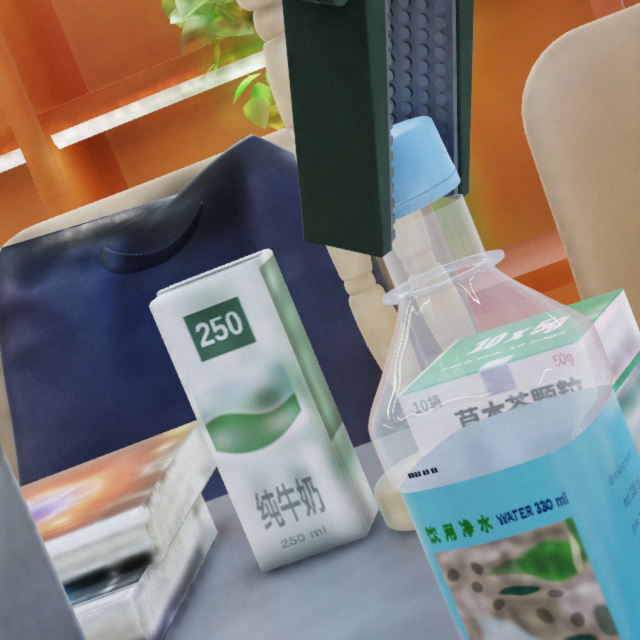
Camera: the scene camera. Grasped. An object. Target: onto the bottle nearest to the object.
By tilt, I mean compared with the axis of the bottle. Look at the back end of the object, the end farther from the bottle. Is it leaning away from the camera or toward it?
Toward it
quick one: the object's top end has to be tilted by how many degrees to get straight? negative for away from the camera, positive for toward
-3°
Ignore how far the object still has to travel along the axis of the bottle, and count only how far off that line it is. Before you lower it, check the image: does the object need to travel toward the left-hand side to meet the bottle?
No
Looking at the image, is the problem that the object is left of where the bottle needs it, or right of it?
It's left of it.
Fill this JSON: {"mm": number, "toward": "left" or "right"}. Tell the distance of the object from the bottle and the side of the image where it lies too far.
{"mm": 2.2, "toward": "left"}
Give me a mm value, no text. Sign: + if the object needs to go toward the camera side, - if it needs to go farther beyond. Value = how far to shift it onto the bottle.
2.9
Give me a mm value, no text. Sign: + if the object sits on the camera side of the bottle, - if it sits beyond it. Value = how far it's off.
-2.9
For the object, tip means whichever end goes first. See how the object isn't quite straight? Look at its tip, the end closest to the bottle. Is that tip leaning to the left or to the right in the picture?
Right
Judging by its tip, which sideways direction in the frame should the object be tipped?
Left
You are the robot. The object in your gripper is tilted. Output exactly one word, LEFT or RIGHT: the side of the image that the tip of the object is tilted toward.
RIGHT
